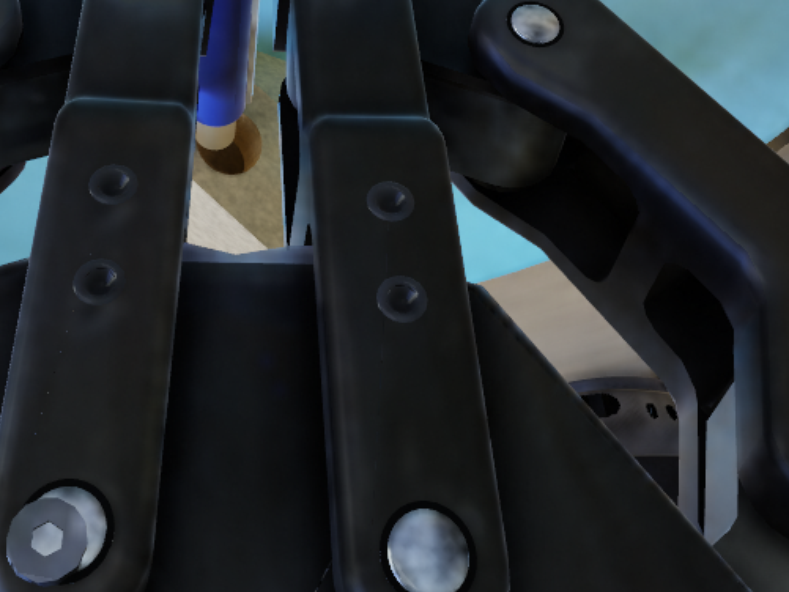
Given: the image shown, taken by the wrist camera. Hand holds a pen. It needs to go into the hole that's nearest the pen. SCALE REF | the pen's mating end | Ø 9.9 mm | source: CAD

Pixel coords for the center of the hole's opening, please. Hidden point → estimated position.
(229, 141)
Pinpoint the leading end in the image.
(214, 136)
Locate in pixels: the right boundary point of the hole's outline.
(262, 144)
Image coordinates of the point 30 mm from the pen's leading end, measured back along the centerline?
(221, 19)
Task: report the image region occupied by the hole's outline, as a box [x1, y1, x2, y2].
[196, 109, 262, 174]
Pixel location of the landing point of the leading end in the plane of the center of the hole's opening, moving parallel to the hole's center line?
(212, 139)
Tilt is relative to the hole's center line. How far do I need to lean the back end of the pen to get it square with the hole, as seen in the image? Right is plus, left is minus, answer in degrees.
12°
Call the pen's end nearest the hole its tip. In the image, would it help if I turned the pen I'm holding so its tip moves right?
No
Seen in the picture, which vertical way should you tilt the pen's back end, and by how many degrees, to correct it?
Down, 16°
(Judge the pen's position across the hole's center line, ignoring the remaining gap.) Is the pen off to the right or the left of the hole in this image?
The left
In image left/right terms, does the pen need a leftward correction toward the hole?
No
